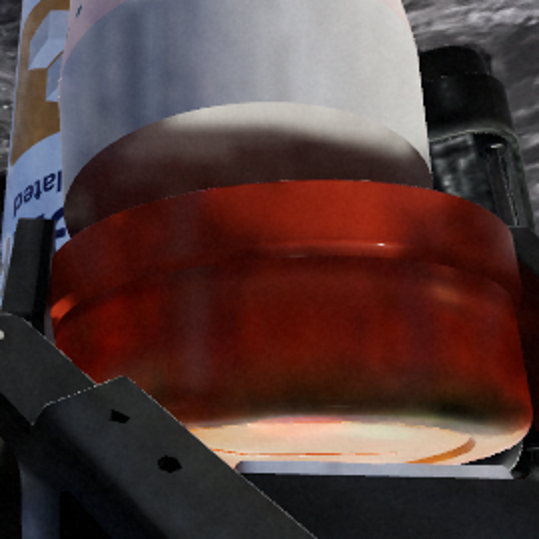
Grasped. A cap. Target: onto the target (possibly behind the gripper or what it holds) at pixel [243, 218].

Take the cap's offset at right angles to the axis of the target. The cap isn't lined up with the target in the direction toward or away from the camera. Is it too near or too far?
Too far
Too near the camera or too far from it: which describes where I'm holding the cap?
Too far from it.
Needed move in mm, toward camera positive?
4.4 mm
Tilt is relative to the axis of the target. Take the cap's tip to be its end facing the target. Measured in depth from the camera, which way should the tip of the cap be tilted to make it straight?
Away from the camera
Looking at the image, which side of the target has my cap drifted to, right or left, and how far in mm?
Right, 3.7 mm
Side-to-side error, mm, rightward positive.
3.7 mm
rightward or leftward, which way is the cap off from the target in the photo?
rightward
